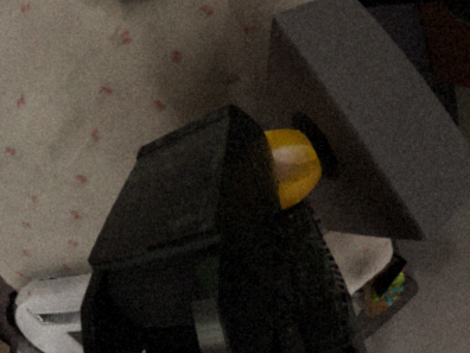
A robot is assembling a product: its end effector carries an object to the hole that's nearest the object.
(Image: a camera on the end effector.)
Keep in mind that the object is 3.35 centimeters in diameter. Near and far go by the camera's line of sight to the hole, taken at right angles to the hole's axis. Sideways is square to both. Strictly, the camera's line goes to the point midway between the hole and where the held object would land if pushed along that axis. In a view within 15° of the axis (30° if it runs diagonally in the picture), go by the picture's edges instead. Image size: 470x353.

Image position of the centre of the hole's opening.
(314, 147)
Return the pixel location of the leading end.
(314, 151)
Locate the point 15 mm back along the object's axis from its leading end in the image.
(282, 166)
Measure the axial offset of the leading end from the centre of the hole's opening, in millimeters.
4.0 mm
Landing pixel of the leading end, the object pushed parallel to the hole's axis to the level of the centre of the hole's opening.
(322, 146)
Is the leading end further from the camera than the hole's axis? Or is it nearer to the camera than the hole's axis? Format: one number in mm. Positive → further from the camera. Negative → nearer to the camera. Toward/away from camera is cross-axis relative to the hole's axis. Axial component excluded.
-10.0
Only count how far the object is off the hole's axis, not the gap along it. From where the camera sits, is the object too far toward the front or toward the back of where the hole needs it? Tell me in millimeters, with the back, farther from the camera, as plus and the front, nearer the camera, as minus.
-10.0 mm
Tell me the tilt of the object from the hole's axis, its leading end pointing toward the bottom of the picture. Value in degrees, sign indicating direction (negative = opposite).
6
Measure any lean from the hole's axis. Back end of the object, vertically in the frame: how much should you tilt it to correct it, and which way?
6°, down
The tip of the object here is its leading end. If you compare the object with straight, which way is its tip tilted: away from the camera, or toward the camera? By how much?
Toward the camera, 18 degrees
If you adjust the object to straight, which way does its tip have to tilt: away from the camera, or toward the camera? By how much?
Away from the camera, 18 degrees
